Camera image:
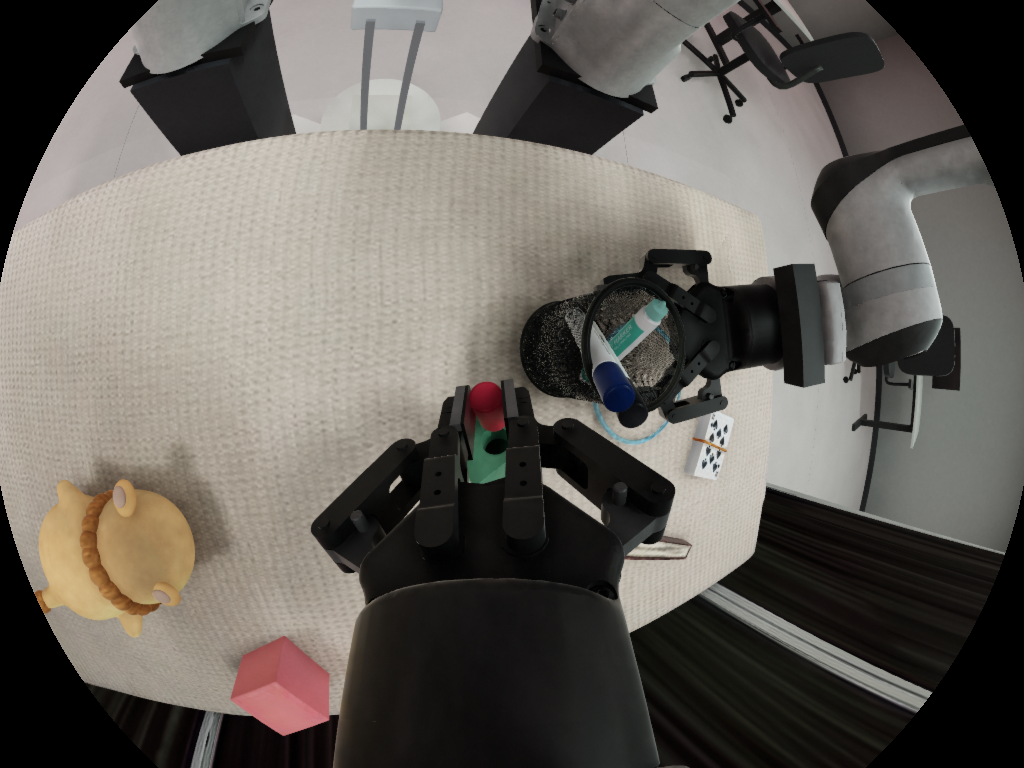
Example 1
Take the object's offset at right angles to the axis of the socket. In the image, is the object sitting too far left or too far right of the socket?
Right

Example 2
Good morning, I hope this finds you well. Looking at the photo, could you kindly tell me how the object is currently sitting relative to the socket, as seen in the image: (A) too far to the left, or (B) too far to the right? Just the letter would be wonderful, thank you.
B

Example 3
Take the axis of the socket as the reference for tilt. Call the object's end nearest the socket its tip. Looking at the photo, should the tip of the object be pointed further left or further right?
It should be pointed further left.

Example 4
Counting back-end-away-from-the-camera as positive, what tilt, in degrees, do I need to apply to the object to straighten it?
4 degrees

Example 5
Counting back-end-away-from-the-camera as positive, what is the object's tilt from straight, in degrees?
-4 degrees

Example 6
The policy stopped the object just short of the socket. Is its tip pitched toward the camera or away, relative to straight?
Its tip is pitched away from the camera.

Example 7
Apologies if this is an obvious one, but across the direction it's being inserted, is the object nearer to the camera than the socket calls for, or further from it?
further
